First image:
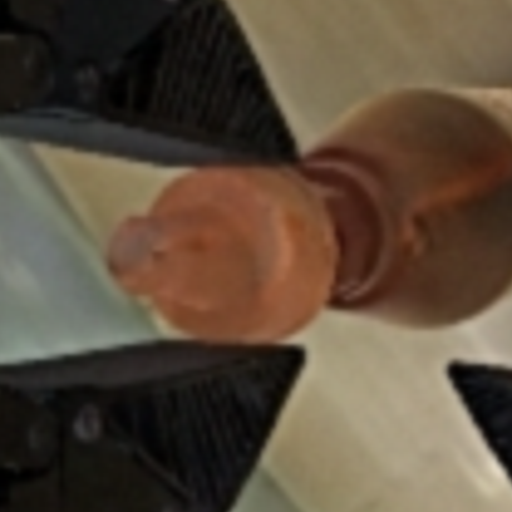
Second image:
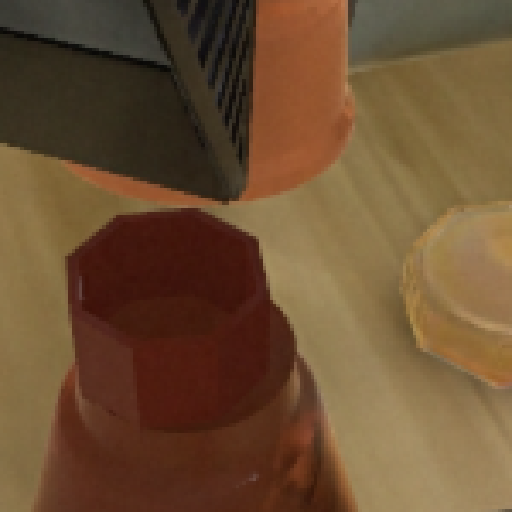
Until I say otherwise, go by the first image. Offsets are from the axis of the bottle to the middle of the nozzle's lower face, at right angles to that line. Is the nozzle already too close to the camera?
Yes

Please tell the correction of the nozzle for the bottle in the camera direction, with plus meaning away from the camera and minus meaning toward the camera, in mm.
+4.2 mm

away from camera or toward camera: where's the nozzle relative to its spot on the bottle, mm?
toward camera, 4.2 mm

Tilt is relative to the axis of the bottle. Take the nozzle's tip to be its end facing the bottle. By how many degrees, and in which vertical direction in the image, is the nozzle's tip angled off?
6° down

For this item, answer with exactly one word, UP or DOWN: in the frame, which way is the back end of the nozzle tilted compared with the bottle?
UP
